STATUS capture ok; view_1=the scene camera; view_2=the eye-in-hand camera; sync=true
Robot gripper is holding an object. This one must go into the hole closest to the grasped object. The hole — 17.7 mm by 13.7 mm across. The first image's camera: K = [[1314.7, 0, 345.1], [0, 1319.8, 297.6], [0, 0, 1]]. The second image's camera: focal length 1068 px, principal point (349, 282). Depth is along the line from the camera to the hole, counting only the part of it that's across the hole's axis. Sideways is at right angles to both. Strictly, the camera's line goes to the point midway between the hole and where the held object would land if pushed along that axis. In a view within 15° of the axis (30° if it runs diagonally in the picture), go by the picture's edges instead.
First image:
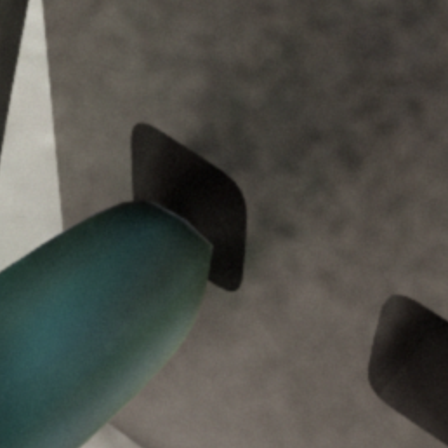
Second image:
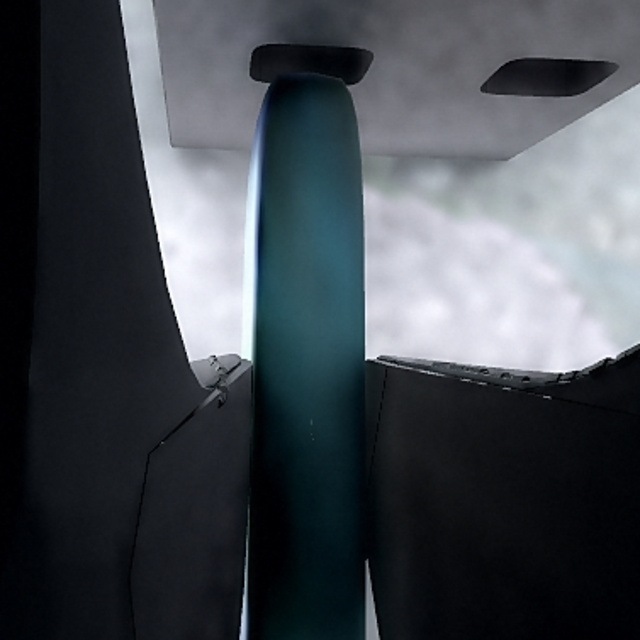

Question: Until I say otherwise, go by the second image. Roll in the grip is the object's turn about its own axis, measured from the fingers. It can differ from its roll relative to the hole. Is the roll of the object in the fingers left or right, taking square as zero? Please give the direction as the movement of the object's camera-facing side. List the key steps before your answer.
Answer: Across its leading end, its midline runs from (268, 81) to (339, 87)
Square in the fingers, that would run from (267, 82) to (340, 85)
So it's rolled about 6° right
=> Right

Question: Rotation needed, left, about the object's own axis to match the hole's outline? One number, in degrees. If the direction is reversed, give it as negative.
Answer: +4

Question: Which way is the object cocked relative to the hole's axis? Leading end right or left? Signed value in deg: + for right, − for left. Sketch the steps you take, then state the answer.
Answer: Leading end at (304, 84)
50 mm back along its center line: (299, 505)
If it were straight, that would be at (296, 501)
The difference has a component of 3.0 px right
At about 8.77 px/mm, that's 3.0 / 8.77 = 0.3 mm
Its back end leans asin(0.3 / 50) = 0° that way
=> 0

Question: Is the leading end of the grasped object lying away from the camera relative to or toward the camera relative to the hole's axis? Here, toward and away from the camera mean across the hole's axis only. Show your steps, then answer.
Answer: The second image: leading end at (304, 84), hole at (309, 66)
The first image: leading end at (181, 251), hole at (187, 210)
Let g be the gap along the axis, d the offset away from the second image's camera, and s the offset to the right in the second image
s ≈ -0.6 mm
In the second image it looks 2.1 mm out along the axis: 0.97 g + 0.26 d = 2.1
In the first image it looks 2.5 mm across the axis (down is positive): 0.51 d + 0.86 s = 2.5
Solving: g = 0.6 mm, d = 5.9 mm
=> Away

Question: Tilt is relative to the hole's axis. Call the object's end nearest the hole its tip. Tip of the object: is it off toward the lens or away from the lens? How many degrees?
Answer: Away from the lens, 10°

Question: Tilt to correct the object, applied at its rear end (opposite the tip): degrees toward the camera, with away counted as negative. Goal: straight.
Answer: -10°

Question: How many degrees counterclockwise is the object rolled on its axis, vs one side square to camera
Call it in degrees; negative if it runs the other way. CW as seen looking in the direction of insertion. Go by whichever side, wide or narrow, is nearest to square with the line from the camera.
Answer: -9

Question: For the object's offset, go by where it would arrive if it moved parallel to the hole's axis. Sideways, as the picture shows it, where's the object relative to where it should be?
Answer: Too far left
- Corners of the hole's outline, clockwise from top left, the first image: (130, 109), (251, 190), (239, 302), (132, 228)
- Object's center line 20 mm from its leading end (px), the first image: (35, 366)
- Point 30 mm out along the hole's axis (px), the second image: (305, 325)
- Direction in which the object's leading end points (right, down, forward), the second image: [0.00, -0.97, 0.23]
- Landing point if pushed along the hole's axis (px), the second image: (304, 79)
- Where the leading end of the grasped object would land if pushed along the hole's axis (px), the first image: (185, 247)

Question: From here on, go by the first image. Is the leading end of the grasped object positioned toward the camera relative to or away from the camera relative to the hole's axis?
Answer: Away

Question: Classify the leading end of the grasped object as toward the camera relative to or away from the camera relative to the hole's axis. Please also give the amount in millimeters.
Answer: Away, 5.4 mm
